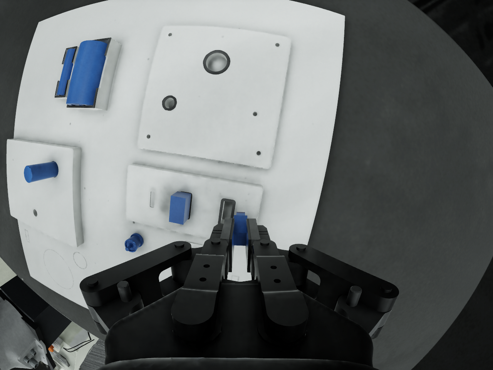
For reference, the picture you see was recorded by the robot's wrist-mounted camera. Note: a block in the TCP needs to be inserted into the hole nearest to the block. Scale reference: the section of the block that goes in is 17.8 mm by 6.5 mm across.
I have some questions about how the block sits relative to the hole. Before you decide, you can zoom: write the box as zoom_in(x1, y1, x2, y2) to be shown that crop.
zoom_in(190, 180, 290, 280)
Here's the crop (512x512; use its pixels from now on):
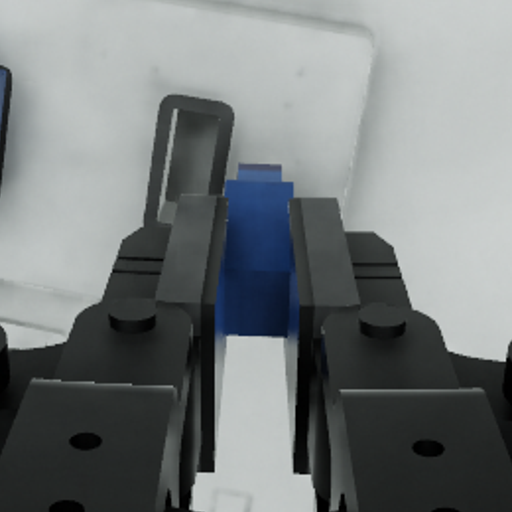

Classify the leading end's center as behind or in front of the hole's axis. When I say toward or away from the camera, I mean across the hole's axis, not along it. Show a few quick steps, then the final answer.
Leading end at (257, 219), hole at (187, 170)
Gap along the axis ≈ 9.7 mm
Pushed straight in, it lands at (260, 197)
Its miss has a component of 11.4 px away from the viewer
Scale that way ≈ 6.02 px/mm
Offset = 11.4 / 6.02 = 1.9 mm
=> Behind

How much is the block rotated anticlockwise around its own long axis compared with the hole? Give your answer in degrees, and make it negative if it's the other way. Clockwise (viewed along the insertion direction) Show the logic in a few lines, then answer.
Across its leading end, its midline runs from (236, 218) to (279, 219)
Matched to the hole, that would run from (236, 215) to (278, 222)
So it's rolled about 7° anticlockwise
=> +7

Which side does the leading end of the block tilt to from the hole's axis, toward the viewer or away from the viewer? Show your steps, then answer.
Leading end at (257, 219)
20 mm back along its center line: (256, 281)
If it were straight, that would be at (251, 271)
The difference has a component of 9.3 px away from the viewer
At about 6.9 px/mm, that's 9.3 / 6.9 = 1.3 mm
Its back end leans asin(1.3 / 20) = 4° that way, so its leading end points toward the viewer
=> Toward

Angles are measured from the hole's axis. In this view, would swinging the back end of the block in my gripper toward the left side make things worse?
No

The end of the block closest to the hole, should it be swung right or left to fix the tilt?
It should be swung right.

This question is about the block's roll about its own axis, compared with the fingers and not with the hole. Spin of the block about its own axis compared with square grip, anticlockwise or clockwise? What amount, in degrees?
Clockwise, 1°

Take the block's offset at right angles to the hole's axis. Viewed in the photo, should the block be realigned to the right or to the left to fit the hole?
Left

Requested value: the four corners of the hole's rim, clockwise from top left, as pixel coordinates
(173, 107), (221, 115), (202, 231), (155, 223)

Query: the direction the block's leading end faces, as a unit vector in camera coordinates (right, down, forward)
[-0.02, -0.26, 0.97]

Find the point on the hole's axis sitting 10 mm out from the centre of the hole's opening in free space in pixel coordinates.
(181, 191)

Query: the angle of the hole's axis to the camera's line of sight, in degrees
19°
